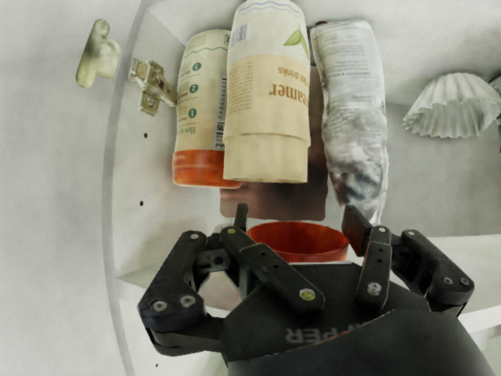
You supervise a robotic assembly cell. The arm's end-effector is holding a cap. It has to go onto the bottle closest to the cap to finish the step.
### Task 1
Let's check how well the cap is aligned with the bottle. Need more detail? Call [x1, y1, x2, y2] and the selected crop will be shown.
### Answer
[150, 100, 420, 370]
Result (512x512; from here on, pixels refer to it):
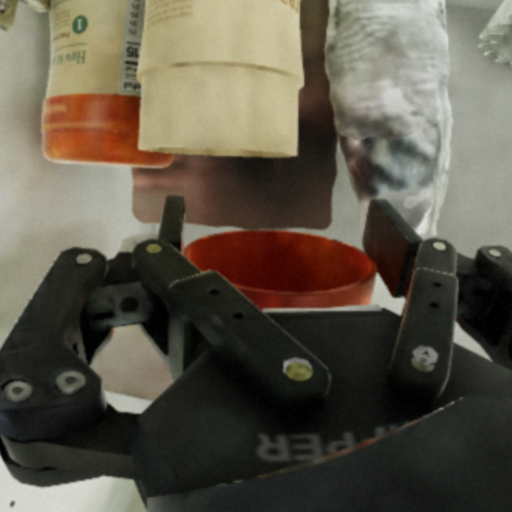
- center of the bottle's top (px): (218, 152)
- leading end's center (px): (280, 255)
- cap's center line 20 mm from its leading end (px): (275, 303)
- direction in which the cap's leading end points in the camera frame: [0.04, -0.99, -0.12]

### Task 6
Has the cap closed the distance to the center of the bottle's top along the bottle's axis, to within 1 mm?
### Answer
no
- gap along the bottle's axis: 39 mm
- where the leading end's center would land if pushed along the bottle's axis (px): (285, 152)
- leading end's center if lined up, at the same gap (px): (214, 242)

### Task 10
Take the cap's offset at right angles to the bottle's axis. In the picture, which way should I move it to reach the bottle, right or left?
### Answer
left

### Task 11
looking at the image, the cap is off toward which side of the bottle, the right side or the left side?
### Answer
the right side

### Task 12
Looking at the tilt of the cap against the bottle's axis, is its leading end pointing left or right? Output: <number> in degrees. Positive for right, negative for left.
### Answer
1

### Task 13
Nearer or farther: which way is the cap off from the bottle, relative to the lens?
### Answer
Nearer

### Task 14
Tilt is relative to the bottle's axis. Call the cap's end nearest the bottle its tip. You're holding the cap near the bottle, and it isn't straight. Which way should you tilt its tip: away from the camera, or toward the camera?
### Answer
away

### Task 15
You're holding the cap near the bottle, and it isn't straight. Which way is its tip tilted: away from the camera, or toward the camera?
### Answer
toward
